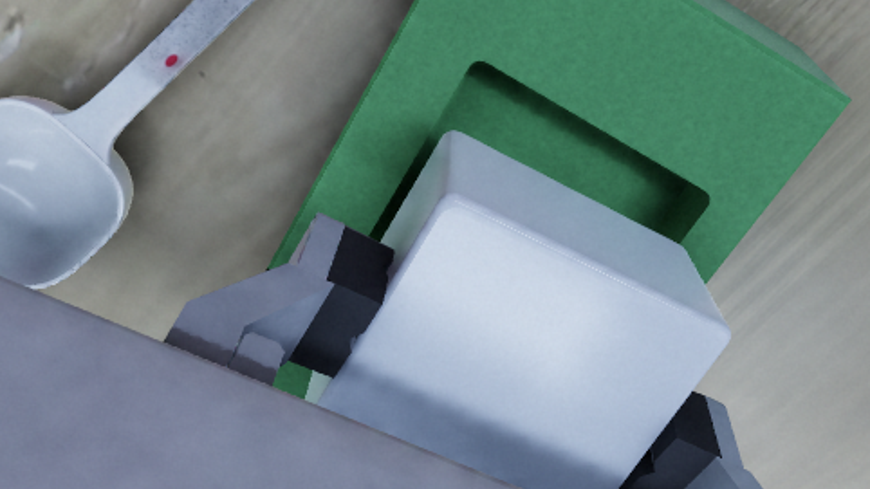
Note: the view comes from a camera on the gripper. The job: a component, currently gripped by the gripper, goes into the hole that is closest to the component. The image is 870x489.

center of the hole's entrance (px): (526, 234)
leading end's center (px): (503, 300)
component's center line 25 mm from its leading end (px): (511, 378)
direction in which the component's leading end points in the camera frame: [-0.10, -0.35, 0.93]
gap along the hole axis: 12.4 mm
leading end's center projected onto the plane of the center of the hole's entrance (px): (508, 268)
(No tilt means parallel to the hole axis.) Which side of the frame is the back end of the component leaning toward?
Right
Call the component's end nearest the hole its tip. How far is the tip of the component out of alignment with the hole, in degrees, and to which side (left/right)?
8 degrees, left
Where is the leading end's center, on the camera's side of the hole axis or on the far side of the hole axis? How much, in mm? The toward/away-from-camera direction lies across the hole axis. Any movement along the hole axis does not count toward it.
far side, 8.8 mm
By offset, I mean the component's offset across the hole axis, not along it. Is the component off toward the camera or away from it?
away
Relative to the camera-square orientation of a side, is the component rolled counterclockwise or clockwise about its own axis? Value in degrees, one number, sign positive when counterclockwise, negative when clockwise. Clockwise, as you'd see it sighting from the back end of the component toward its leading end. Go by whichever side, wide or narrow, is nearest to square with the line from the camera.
-35
